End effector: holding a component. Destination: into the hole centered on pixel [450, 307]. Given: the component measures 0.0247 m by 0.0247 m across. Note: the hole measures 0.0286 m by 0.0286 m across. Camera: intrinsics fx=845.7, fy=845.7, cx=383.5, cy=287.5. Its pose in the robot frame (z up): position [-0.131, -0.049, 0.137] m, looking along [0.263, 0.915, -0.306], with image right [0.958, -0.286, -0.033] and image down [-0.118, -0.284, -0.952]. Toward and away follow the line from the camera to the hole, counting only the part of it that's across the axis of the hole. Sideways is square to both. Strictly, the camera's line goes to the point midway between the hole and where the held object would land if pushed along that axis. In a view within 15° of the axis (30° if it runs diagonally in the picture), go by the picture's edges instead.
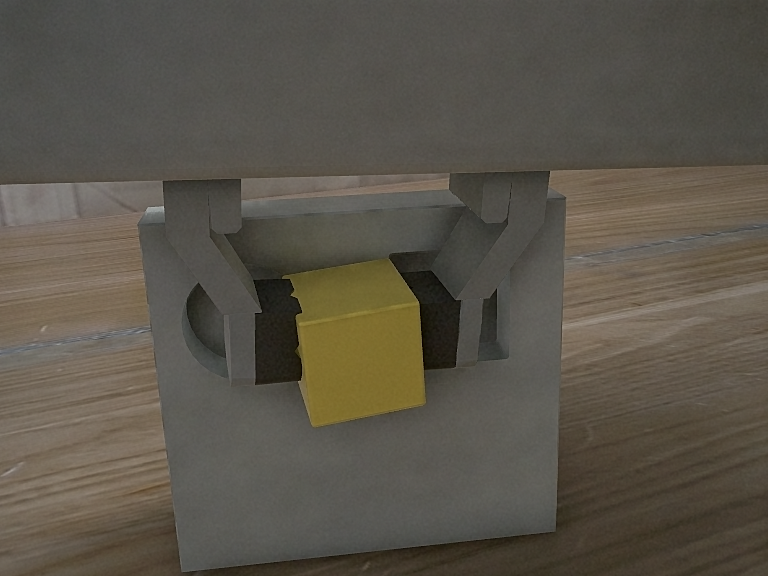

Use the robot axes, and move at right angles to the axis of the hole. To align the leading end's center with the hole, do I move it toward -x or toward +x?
+x

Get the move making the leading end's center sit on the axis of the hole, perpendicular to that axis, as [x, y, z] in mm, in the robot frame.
[25.7, -4.1, -1.1]

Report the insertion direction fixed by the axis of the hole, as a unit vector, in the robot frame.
[0.16, 0.99, 0.00]

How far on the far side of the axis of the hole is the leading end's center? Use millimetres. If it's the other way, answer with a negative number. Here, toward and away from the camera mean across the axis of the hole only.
-10.4

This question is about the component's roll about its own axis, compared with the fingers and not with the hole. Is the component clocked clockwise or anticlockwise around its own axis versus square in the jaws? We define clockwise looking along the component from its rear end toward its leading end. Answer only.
anticlockwise

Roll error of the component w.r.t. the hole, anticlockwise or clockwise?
anticlockwise

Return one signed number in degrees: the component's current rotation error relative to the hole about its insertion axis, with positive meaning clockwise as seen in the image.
-4

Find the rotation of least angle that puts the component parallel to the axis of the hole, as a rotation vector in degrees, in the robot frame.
[-6, 1, -6]

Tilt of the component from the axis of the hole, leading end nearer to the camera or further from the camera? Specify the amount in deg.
nearer, 8°

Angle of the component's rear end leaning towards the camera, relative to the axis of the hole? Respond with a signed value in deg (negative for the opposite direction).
-8

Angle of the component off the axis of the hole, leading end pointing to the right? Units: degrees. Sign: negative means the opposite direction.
-4

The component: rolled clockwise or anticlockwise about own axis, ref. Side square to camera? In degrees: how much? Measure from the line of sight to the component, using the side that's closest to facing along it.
clockwise, 17°

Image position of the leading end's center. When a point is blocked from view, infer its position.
[341, 315]

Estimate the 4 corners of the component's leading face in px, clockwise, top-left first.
[280, 275], [389, 256], [396, 352], [294, 371]

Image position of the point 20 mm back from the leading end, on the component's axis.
[360, 355]

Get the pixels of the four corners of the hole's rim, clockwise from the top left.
[388, 253], [510, 244], [509, 358], [392, 368]

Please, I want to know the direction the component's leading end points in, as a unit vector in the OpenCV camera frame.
[-0.24, -0.39, 0.89]

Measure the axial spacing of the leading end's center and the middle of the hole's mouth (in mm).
2.6 mm

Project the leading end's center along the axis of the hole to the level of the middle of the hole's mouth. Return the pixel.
[340, 311]

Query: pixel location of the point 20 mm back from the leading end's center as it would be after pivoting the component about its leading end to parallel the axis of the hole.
[349, 347]
